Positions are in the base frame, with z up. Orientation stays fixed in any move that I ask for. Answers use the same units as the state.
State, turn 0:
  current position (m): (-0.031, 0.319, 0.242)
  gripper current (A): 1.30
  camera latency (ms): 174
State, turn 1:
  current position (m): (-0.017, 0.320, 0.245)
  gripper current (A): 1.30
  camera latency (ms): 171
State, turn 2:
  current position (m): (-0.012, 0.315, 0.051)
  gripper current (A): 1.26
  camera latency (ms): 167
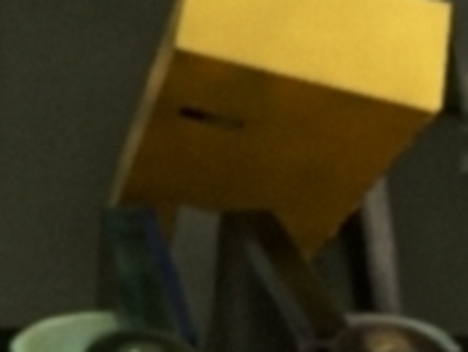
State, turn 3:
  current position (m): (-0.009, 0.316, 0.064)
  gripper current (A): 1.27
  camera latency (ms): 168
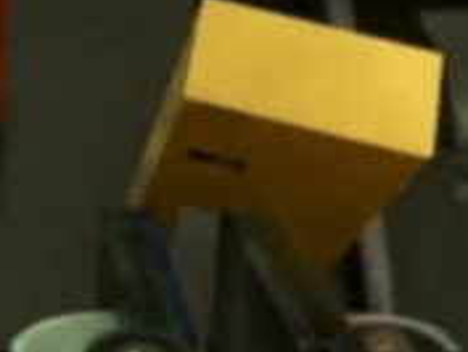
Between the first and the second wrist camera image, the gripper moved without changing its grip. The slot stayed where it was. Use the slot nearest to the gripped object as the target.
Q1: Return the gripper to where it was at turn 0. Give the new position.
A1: (-0.031, 0.319, 0.242)
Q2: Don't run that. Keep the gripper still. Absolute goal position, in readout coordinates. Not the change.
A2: (-0.009, 0.316, 0.064)
